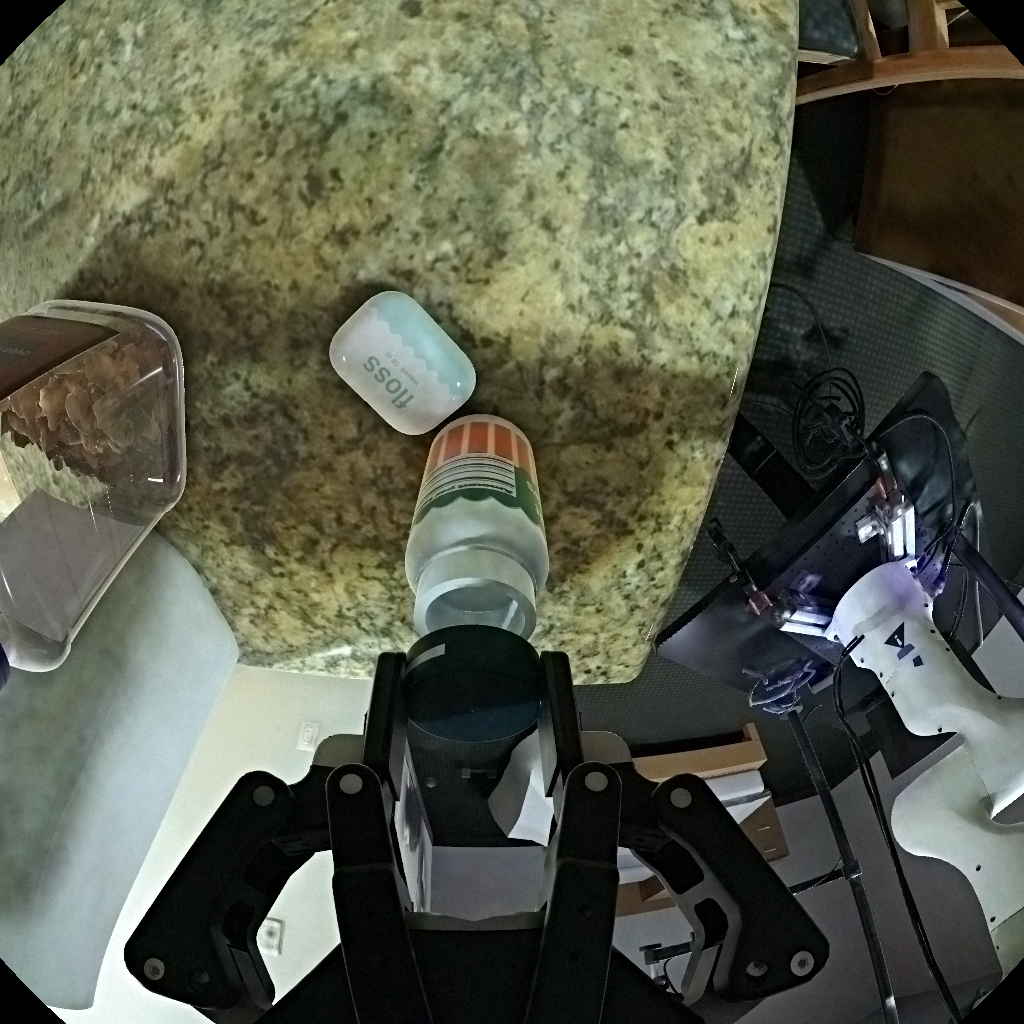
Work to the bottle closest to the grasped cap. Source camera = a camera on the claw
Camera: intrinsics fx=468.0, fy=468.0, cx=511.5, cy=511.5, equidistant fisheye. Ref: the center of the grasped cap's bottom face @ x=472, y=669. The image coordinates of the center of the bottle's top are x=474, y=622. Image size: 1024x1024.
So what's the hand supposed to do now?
Swing the grasped cap's rear end 2 degrees away from the camera, pivoting on its leading end. Move the grasped cap 4.6 mm towards the camera. Then slide it straight on.

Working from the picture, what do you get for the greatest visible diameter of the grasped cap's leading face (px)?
137 px

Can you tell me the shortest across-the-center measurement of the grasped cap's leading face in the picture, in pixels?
83 px

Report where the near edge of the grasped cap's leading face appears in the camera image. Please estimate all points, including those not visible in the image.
x=473, y=623

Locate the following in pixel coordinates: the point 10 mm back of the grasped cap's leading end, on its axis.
x=472, y=697

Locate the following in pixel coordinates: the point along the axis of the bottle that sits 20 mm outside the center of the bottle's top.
x=474, y=675

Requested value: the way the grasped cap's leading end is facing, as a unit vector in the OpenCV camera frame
[-0.06, -0.54, 0.84]

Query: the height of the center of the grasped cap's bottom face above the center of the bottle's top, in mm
14.7 mm

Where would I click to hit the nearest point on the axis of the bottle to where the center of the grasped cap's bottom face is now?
x=474, y=660

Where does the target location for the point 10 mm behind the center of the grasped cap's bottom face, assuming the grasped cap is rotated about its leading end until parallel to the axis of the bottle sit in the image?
x=472, y=698

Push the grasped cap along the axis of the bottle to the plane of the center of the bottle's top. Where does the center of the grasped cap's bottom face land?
x=473, y=632

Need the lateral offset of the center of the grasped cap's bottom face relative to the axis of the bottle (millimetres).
4.7 mm
